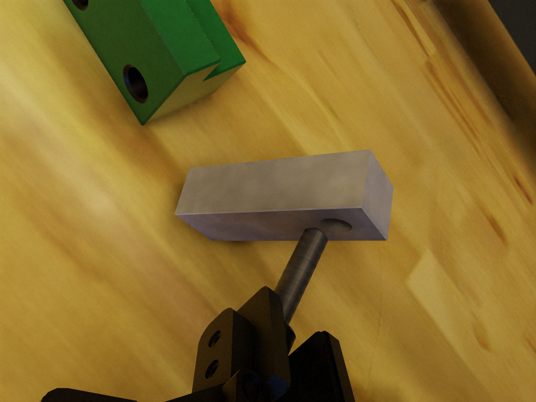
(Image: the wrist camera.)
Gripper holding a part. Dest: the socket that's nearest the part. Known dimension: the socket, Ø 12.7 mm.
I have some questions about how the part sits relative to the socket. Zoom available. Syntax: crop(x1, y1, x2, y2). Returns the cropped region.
crop(260, 200, 420, 360)
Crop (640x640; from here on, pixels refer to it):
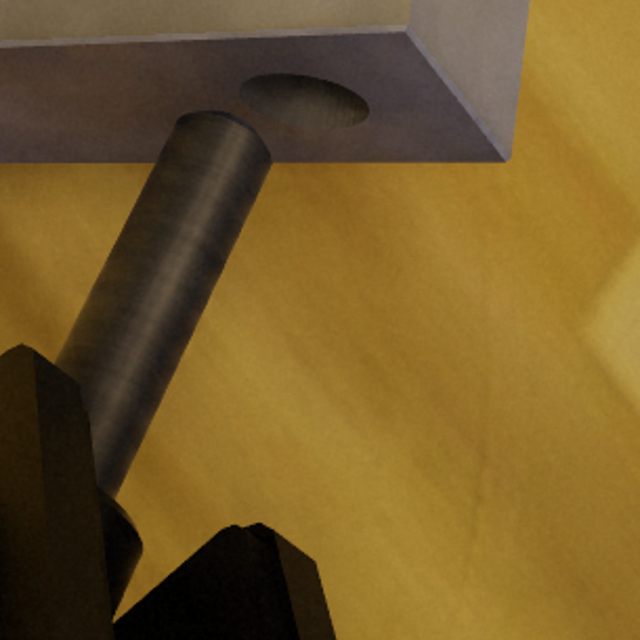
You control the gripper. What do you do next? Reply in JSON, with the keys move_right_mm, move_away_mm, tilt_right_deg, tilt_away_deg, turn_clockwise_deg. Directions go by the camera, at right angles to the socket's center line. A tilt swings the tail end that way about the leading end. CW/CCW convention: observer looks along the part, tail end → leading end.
{"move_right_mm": 6.5, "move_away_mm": 0.7, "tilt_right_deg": 13, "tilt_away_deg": 9, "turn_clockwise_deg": 0}
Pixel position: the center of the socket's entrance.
(303, 102)
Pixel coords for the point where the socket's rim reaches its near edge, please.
(309, 76)
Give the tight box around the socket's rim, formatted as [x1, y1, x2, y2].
[238, 73, 369, 128]
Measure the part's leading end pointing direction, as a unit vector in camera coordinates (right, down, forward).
[0.43, -0.74, 0.51]
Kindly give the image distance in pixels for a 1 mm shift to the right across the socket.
10.4
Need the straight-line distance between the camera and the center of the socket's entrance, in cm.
19.1 cm
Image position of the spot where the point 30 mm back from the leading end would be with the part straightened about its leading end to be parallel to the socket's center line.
(172, 437)
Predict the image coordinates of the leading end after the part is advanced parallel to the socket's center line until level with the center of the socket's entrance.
(237, 87)
